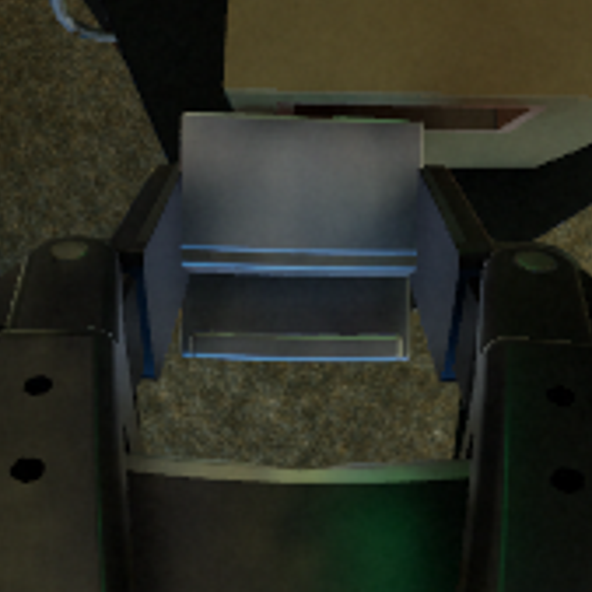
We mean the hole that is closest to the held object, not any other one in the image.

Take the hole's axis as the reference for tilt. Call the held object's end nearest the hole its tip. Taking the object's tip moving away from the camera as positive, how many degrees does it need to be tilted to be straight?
-8°
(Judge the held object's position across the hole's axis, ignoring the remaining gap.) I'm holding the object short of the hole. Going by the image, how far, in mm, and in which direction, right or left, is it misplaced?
20 mm, left
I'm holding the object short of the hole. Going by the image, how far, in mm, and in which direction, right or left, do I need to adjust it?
20 mm, right
